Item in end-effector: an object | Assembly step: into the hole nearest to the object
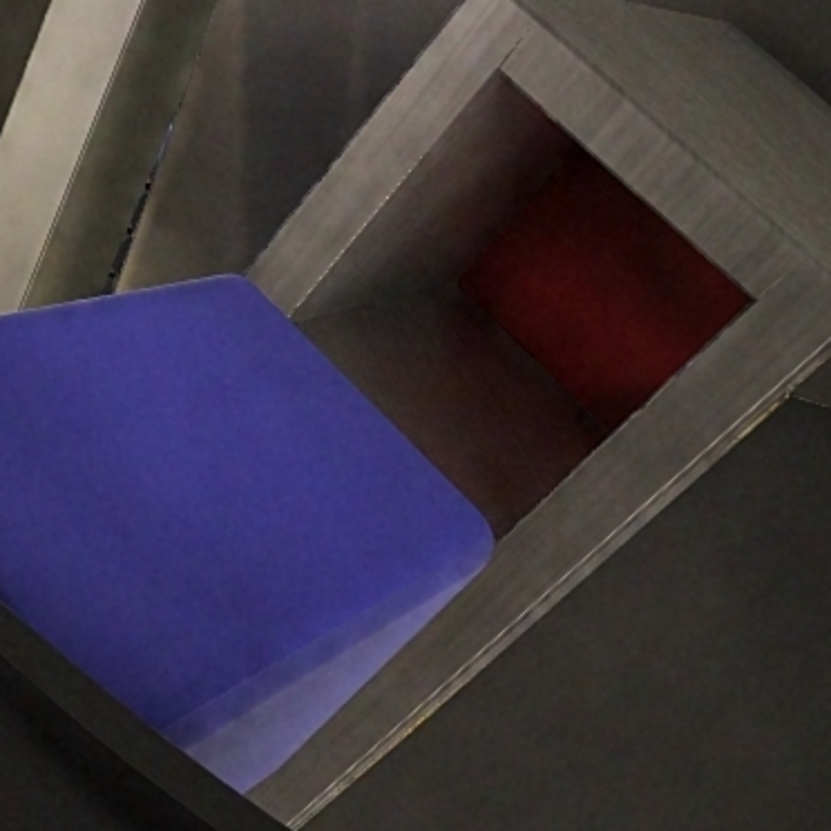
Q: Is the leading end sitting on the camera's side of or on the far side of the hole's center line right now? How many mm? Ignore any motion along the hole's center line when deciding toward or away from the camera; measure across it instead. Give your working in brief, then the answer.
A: Leading end at (243, 533), hole at (497, 313)
Gap along the axis ≈ 60.8 mm
Pushed straight in, it lands at (436, 441)
Its miss has a component of 105.5 px away from the camera
Scale that way ≈ 6.89 px/mm
Offset = 105.5 / 6.89 = 15.3 mm
Final answer: 15.3 mm to the far side
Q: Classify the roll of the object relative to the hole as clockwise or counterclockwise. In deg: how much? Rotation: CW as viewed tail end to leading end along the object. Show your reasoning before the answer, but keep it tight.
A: Across its leading end, its midline runs from (122, 401) to (374, 674)
Matched to the hole, that would run from (123, 399) to (372, 676)
So it's rolled about 1° counterclockwise
Final answer: 1° counterclockwise
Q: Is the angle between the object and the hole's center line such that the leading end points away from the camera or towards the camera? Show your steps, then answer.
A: Leading end at (243, 533)
30 mm back along its center line: (91, 599)
If it were straight, that would be at (103, 599)
The difference has a component of 11.4 px away from the camera
At about 8.22 px/mm, that's 11.4 / 8.22 = 1.4 mm
Its tail end leans asin(1.4 / 30) = 3° that way, so its leading end points towards the camera
Final answer: towards
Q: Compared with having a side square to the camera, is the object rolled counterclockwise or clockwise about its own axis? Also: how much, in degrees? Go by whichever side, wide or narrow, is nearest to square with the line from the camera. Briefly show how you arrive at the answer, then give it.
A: Across its leading end, its midline runs from (122, 401) to (374, 674)
Square to the camera, that would run from (166, 362) to (322, 707)
So it's rolled about 22° counterclockwise
Final answer: 22° counterclockwise
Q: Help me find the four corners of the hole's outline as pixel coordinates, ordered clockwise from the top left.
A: (497, 69), (754, 300), (498, 542), (282, 324)
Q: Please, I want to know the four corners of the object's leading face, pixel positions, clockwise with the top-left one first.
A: (229, 257), (511, 541), (257, 789), (28, 526)
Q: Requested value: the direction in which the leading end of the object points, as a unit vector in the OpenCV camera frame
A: [0.61, -0.21, 0.76]
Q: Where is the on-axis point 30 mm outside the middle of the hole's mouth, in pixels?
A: (418, 339)
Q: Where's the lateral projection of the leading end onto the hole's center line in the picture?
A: (312, 373)
